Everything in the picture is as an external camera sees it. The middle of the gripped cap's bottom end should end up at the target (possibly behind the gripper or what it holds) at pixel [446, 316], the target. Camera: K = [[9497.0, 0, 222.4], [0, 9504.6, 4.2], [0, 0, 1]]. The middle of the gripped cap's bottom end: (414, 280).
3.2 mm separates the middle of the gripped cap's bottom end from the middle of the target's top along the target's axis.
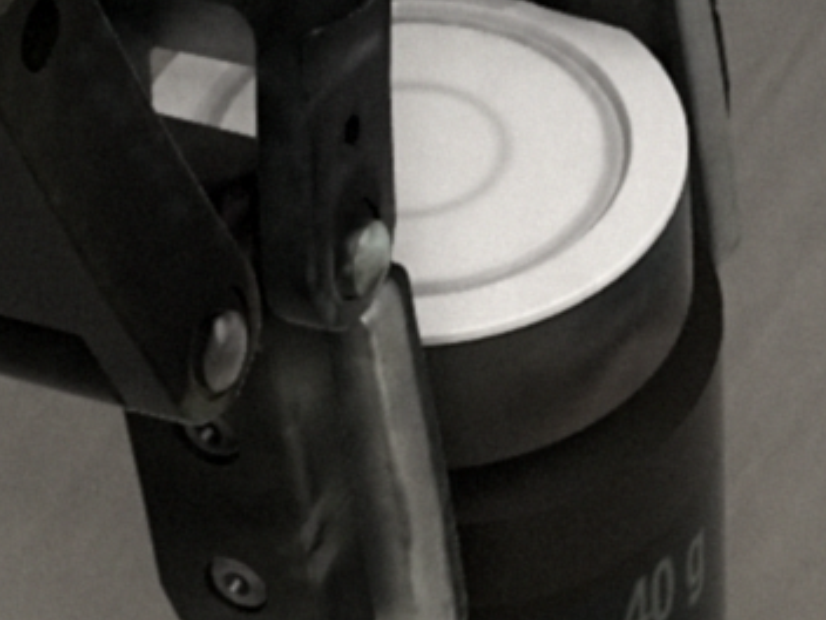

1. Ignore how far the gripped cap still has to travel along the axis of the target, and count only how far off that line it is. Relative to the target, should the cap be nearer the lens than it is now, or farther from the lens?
Nearer
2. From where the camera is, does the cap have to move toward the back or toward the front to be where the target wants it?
front
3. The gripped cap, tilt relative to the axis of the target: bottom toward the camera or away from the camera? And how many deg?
5 degrees toward
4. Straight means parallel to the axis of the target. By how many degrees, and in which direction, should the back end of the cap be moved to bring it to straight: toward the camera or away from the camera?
5°, toward the camera
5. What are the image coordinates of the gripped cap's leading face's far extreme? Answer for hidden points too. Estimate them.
(404, 98)
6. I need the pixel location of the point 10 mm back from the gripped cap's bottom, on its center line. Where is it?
(408, 177)
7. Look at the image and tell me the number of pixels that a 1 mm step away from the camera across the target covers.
10.0
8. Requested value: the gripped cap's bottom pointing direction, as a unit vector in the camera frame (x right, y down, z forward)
[0.06, 0.76, 0.65]
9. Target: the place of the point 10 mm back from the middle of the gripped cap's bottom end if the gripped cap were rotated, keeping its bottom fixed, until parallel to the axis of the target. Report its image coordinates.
(408, 185)
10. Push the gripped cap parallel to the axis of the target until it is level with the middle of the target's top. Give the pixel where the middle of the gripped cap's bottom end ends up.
(415, 310)
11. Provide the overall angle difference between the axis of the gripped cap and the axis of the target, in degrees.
5
